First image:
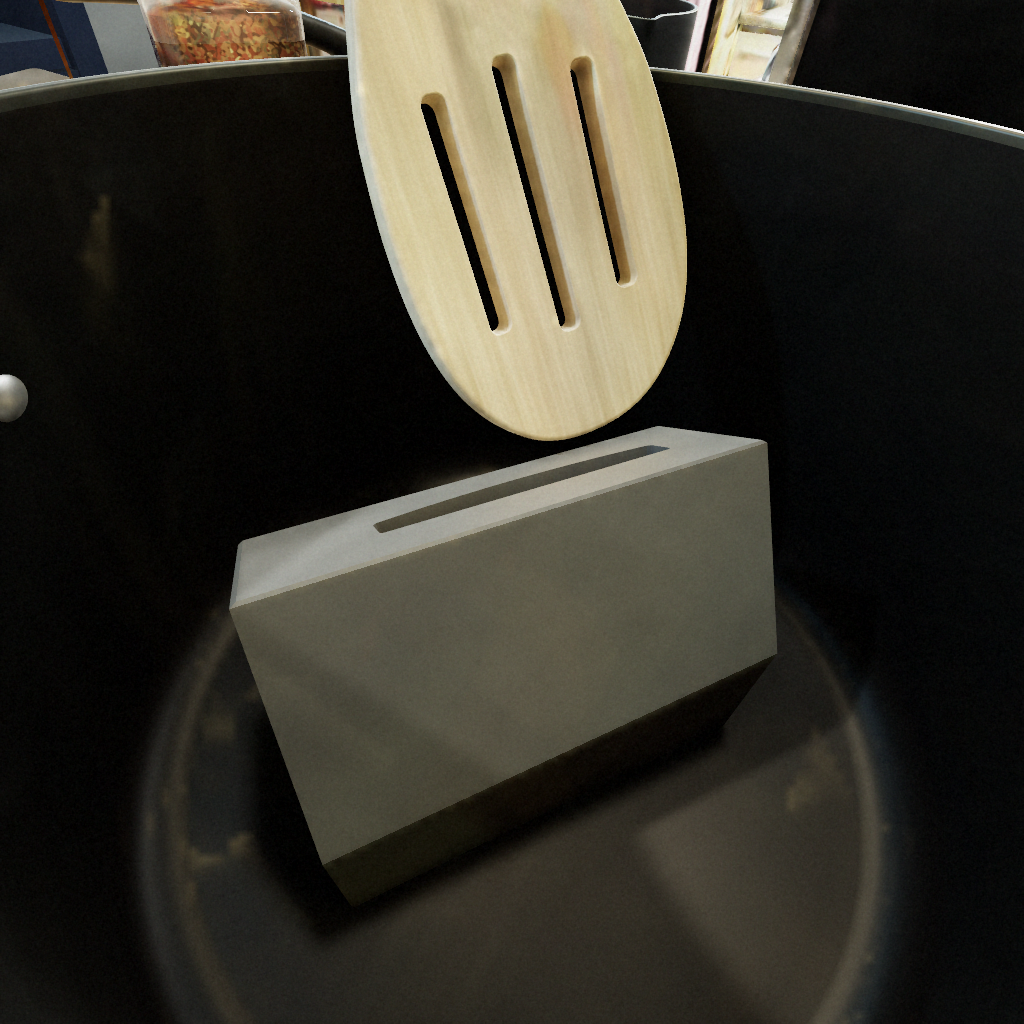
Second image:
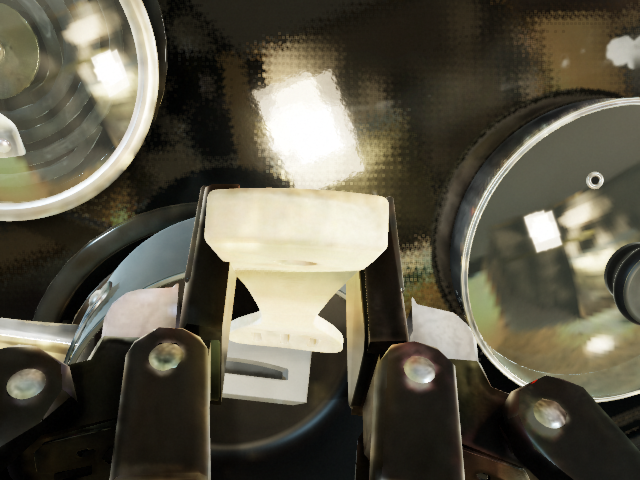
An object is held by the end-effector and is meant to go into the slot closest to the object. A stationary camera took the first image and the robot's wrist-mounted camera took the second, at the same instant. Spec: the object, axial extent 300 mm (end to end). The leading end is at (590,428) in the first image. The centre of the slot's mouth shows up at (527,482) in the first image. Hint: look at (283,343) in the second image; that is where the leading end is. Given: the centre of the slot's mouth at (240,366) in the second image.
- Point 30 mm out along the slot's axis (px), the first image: (495,303)
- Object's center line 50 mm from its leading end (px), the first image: (525,162)
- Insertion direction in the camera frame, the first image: [0.18, 0.94, 0.30]
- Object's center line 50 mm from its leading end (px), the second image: (284,336)
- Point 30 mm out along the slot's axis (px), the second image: (246,361)
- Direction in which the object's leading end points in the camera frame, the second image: [-0.06, 0.21, 0.98]
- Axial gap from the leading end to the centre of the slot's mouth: 3.2 mm
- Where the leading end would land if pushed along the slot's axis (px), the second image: (282,343)
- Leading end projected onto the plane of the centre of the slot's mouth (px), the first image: (592,443)

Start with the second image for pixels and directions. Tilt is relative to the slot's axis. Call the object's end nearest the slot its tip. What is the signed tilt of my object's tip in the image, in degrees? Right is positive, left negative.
9°

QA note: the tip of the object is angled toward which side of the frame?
Right

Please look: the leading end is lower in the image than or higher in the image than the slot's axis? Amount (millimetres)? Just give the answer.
Higher, 13.1 mm

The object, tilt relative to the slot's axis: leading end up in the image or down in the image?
Up

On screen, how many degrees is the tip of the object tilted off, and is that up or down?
3°, up

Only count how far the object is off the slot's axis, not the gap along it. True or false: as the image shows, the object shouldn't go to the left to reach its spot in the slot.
False

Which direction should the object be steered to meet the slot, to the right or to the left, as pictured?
It should be steered to the left.

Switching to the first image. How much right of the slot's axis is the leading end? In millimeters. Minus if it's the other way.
13.4

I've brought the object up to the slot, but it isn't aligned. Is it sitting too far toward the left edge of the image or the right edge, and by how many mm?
The right edge, 13.4 mm
